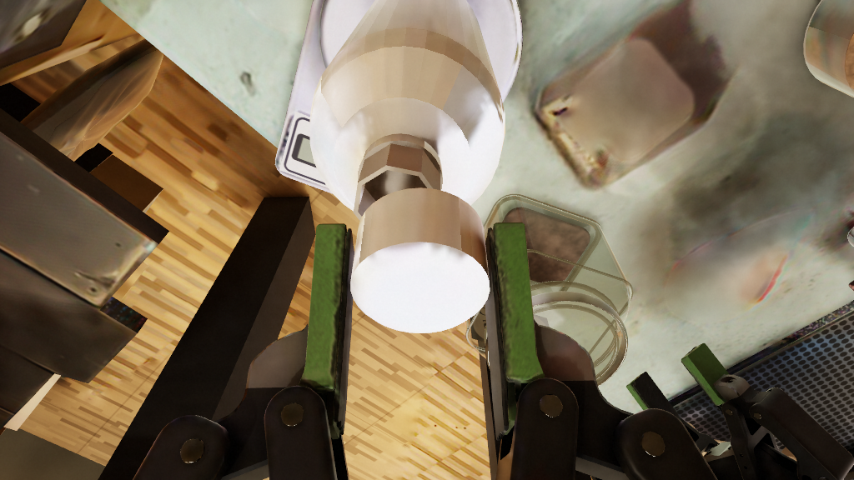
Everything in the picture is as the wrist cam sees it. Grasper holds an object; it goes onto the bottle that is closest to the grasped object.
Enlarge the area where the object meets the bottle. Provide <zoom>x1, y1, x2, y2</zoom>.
<zoom>280, 90, 520, 330</zoom>
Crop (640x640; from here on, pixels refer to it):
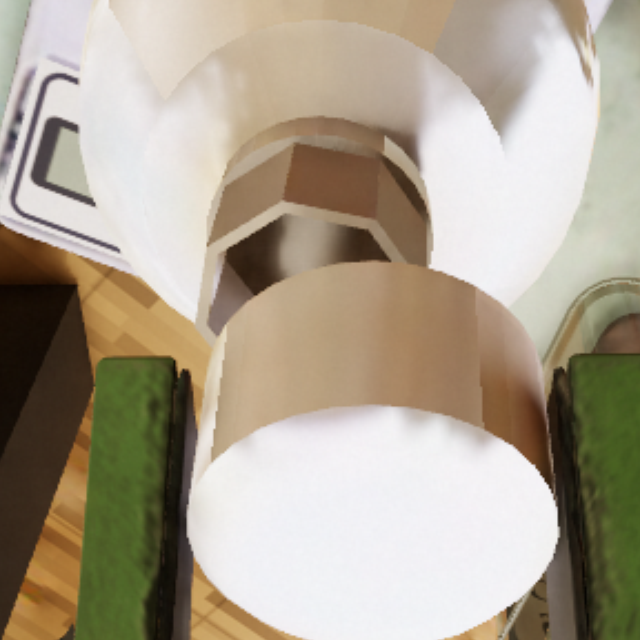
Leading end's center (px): [375, 390]
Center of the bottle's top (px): [309, 309]
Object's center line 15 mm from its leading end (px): [373, 506]
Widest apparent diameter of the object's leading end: 335 px
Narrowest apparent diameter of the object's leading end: 239 px
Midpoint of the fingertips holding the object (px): [373, 412]
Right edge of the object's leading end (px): [540, 401]
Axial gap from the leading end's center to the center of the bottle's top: 25.8 mm
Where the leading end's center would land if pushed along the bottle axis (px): [380, 268]
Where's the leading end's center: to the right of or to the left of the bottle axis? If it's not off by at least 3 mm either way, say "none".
Right
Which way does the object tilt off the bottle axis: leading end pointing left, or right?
Left
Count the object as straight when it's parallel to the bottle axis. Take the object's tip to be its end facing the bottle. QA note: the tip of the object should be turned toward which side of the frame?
Right
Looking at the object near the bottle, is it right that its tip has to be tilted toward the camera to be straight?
No
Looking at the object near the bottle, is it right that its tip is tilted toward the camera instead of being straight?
Yes
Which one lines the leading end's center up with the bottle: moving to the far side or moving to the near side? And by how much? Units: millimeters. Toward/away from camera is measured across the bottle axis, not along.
6.2 mm to the far side
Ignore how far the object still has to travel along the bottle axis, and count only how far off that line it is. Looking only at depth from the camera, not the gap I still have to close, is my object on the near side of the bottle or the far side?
It's on the near side.
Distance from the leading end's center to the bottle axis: 9.9 mm
